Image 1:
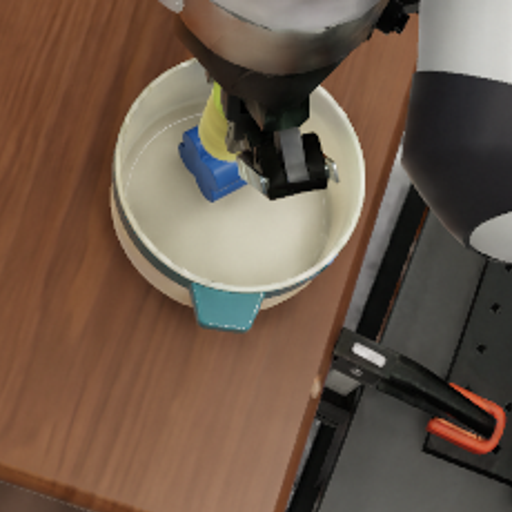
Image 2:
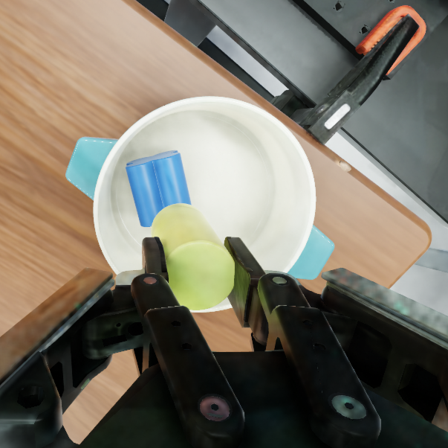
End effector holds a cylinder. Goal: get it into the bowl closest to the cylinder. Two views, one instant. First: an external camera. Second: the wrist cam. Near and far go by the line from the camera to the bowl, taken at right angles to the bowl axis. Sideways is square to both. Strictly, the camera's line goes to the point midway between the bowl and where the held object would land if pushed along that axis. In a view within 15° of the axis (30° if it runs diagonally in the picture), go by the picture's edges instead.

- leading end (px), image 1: (229, 132)
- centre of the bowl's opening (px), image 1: (242, 170)
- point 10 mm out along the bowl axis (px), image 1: (245, 163)
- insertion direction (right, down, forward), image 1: [-0.24, 0.24, 0.94]
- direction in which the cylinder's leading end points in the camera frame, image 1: [-0.22, 0.20, 0.96]
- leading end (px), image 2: (179, 230)
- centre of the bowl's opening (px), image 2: (203, 213)
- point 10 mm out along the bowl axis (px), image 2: (206, 218)
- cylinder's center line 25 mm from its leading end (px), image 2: (186, 247)
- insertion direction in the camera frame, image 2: [0.04, -0.30, 0.95]
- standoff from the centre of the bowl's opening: 16.8 mm
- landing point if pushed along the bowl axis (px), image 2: (176, 222)
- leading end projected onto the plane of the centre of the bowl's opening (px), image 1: (223, 144)
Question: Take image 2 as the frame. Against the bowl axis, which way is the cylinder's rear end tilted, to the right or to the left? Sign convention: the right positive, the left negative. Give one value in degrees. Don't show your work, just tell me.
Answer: 1.0
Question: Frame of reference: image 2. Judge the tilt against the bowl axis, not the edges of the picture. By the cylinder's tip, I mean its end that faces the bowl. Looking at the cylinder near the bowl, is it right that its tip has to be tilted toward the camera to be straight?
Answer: No
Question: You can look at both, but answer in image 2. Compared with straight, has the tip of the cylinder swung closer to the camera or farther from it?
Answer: closer
